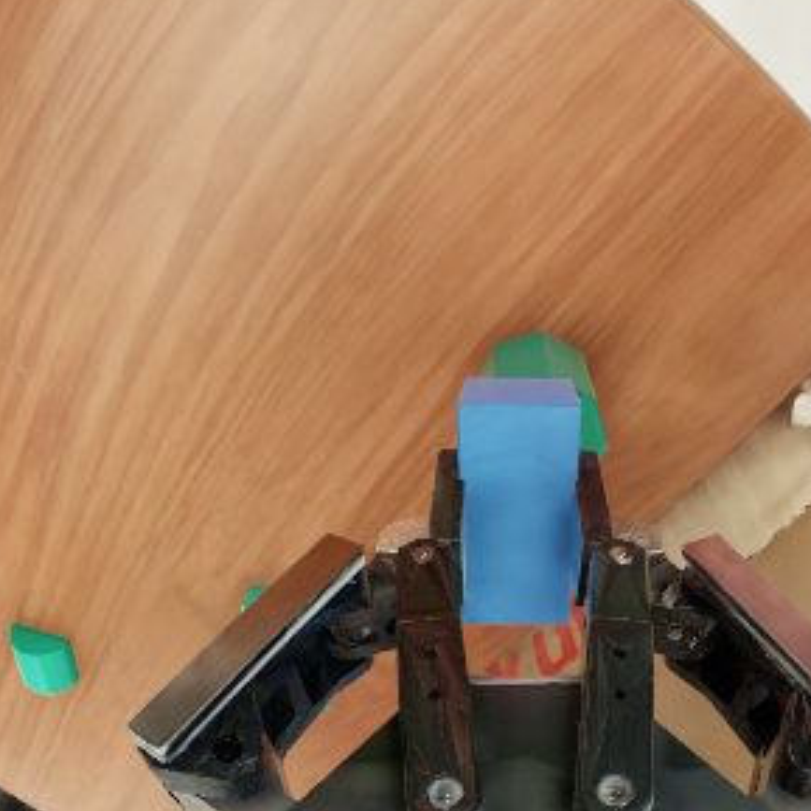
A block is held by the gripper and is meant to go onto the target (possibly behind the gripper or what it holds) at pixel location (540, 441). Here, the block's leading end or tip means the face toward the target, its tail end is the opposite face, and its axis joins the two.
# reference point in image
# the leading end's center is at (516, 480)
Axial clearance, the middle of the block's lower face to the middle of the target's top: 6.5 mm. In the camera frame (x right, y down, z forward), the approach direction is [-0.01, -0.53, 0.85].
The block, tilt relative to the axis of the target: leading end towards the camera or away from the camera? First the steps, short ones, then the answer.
Leading end at (516, 480)
20 mm back along its center line: (517, 507)
If it were straight, that would be at (517, 519)
The difference has a component of 11.7 px towards the camera
At about 3.23 px/mm, that's 11.7 / 3.23 = 3.6 mm
Its tail end leans asin(3.6 / 20) = 10° that way, so its leading end points away from the camera
Final answer: Away

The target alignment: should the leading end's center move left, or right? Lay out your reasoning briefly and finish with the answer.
Leading end at (516, 480), target at (540, 441)
Gap along the axis ≈ 6.5 mm
Pushed straight on, it lands at (515, 469)
Its miss has a component of 26.6 px left
Scale that way ≈ 3.47 px/mm
Offset = 26.6 / 3.47 = 7.7 mm
Final answer: Right

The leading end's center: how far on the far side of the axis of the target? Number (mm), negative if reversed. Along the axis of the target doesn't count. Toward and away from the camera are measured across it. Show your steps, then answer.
Leading end at (516, 480), target at (540, 441)
Gap along the axis ≈ 6.5 mm
Pushed straight on, it lands at (515, 469)
Its miss has a component of 25.6 px away from the camera
Scale that way ≈ 3.04 px/mm
Offset = 25.6 / 3.04 = 8.4 mm
Final answer: 8.4

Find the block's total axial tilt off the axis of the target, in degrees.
10
